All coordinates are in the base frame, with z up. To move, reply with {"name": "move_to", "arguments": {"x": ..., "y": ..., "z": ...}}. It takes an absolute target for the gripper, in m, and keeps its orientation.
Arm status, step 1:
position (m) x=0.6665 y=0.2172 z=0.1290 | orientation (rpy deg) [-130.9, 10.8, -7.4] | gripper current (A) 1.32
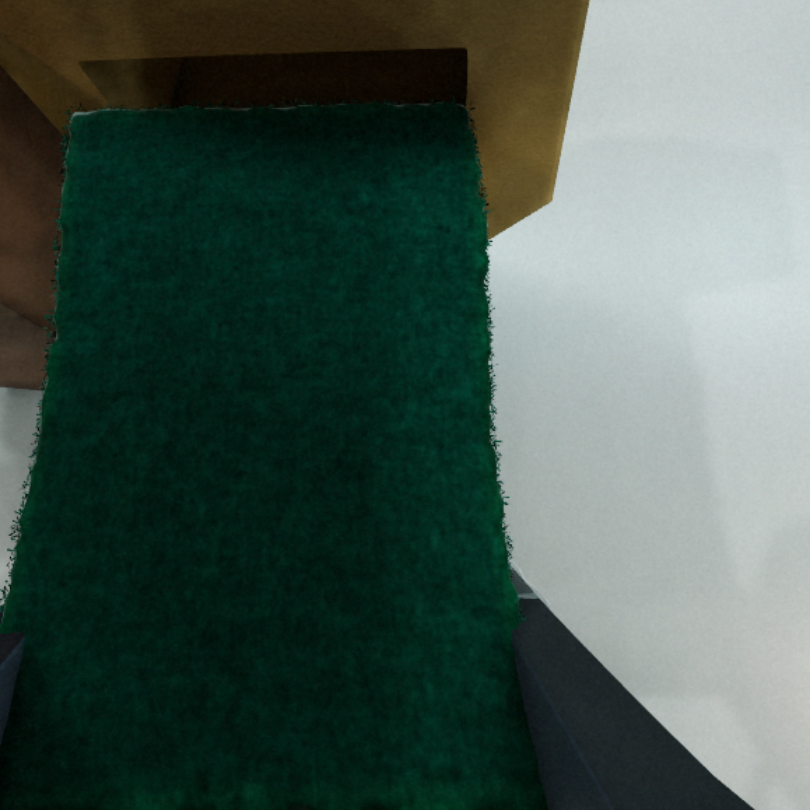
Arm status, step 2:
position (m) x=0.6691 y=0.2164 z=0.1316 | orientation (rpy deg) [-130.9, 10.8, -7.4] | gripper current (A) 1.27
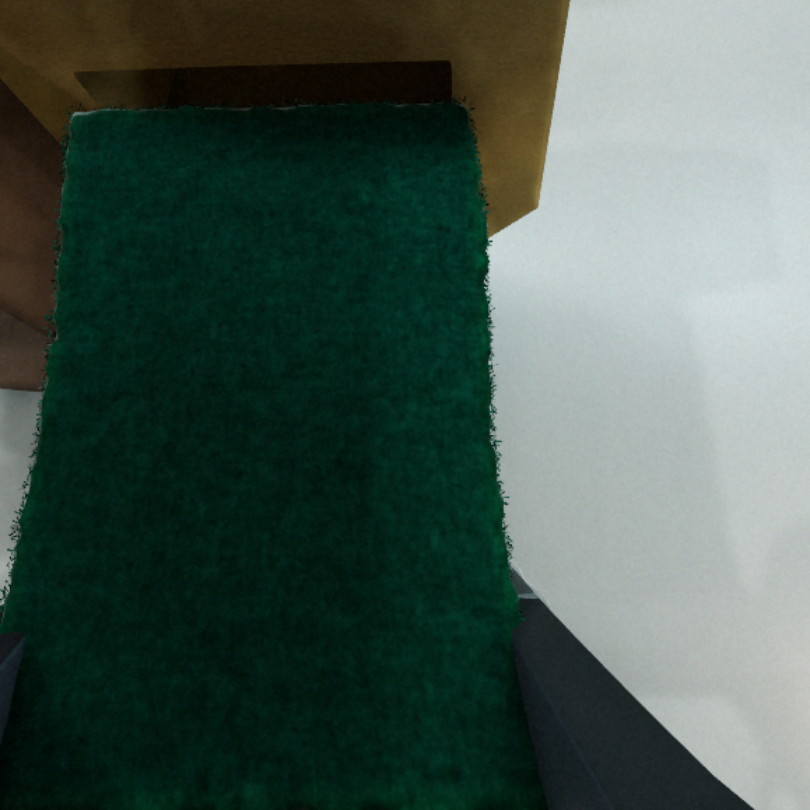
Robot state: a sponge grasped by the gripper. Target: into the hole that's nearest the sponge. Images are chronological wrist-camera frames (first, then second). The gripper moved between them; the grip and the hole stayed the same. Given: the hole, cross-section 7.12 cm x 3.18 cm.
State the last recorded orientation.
[-130.9, 10.8, -7.4]
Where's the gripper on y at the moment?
0.2164 m
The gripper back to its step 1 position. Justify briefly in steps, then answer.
Now at x=0.6691 y=0.2164 z=0.1316
Move by x=-0.0026 y=0.0008 z=-0.0026
x: 0.6691 - 0.0026 = 0.6665
y: 0.2164 + 0.0008 = 0.2172
z: 0.1316 - 0.0026 = 0.1290
=> {"name": "move_to", "arguments": {"x": 0.6665, "y": 0.2172, "z": 0.1290}}
